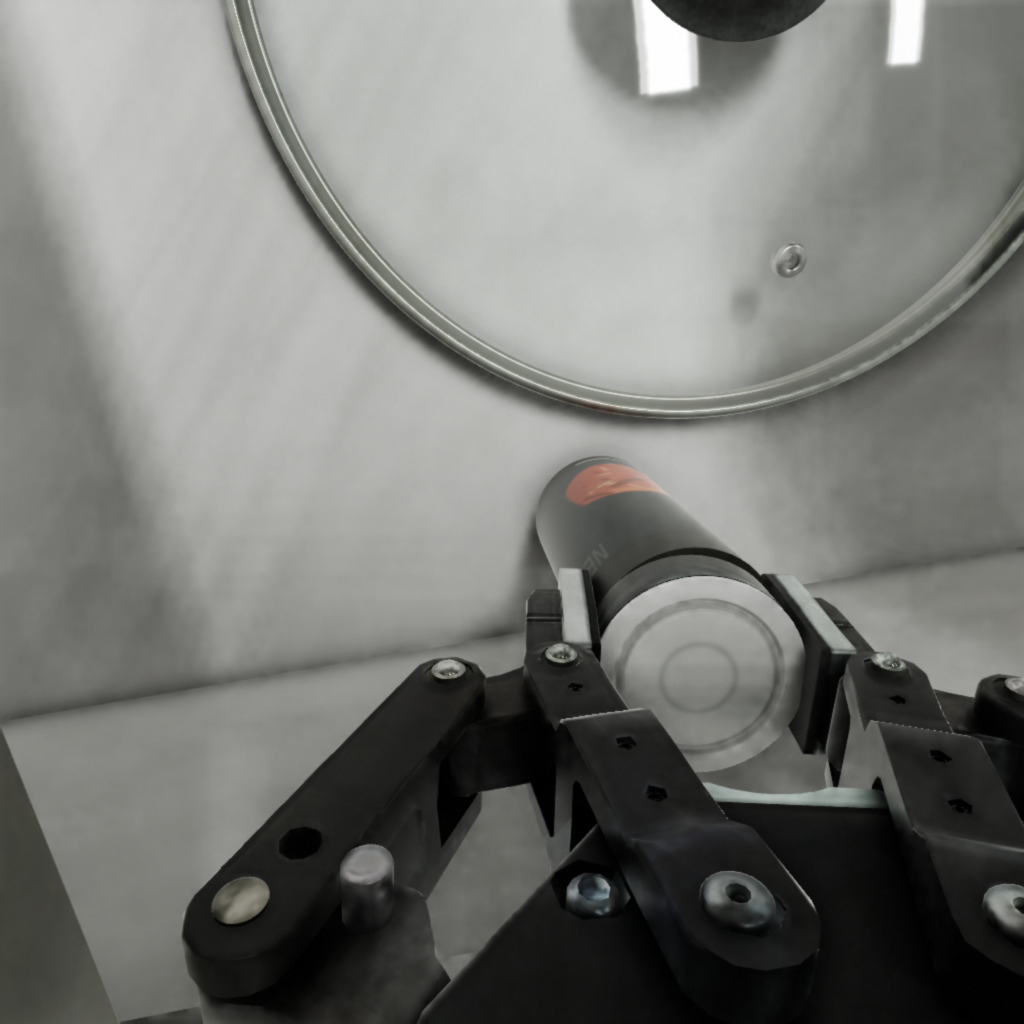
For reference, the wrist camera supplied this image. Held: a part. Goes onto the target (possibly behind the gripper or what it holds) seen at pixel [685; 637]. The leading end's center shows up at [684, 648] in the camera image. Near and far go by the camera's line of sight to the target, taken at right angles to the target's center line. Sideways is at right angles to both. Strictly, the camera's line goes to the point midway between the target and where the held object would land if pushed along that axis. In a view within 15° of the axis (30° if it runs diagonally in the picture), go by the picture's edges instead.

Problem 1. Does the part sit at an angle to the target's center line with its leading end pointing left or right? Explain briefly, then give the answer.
Leading end at [684, 648]
10 mm back along its center line: [695, 671]
If it were straight, that would be at [701, 673]
The difference has a component of 4.2 px left
At about 5.27 px/mm, that's 4.2 / 5.27 = 0.8 mm
Its back end leans asin(0.8 / 10) = 5° that way, so its leading end points right
Answer: right
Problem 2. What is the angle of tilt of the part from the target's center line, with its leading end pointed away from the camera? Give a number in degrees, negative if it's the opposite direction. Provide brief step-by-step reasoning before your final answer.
If it were straight, the part would be seen about 33° from end-on
It's seen about 28° from end-on
Its back end leans 33 - 28 = 5° toward the camera, so its leading end points away from the camera
Answer: +5
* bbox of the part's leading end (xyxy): [585, 554, 784, 736]
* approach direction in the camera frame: [-0.10, -0.29, 0.95]
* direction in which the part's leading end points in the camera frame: [0.02, -0.25, 0.97]
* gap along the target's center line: 4.2 mm
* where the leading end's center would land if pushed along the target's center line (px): [677, 639]
